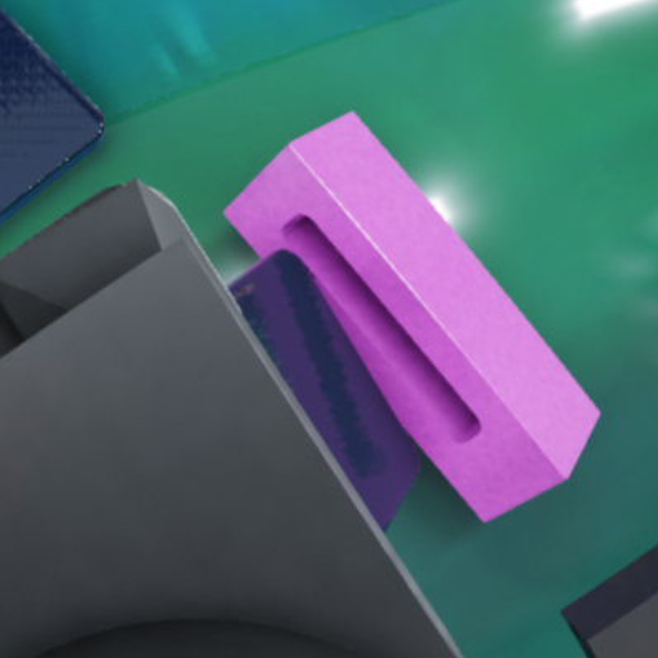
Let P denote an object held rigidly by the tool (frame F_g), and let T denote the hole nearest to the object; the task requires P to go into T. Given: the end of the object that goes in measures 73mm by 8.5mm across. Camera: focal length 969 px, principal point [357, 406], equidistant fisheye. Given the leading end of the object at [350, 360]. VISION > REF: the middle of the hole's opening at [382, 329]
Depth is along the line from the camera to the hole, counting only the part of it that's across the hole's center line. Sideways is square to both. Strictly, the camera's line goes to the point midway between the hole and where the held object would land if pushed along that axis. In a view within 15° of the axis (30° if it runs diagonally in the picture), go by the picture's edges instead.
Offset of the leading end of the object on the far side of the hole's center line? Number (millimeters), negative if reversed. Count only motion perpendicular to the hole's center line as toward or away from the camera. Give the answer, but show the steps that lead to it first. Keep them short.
Leading end at [350, 360], hole at [382, 329]
Gap along the axis ≈ 1.1 mm
Pushed straight in, it lands at [352, 358]
Its miss has a component of 41.7 px away from the camera
Scale that way ≈ 2.97 px/mm
Offset = 41.7 / 2.97 = 14.0 mm
Final answer: 14.0
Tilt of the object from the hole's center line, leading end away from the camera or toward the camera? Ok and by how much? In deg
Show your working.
Leading end at [350, 360]
20 mm back along its center line: [323, 392]
If it were straight, that would be at [315, 395]
The difference has a component of 6.6 px toward the camera
At about 2.94 px/mm, that's 6.6 / 2.94 = 2.2 mm
Its back end leans asin(2.2 / 20) = 6° that way, so its leading end points away from the camera
Final answer: away, 6°
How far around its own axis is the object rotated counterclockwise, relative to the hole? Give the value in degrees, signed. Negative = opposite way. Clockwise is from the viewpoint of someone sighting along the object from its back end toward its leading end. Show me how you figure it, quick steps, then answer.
Across its leading end, its midline runs from [286, 254] to [412, 462]
Matched to the hole, that would run from [268, 267] to [431, 452]
So it's rolled about 12° clockwise
Final answer: -12
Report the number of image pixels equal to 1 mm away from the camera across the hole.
3.1
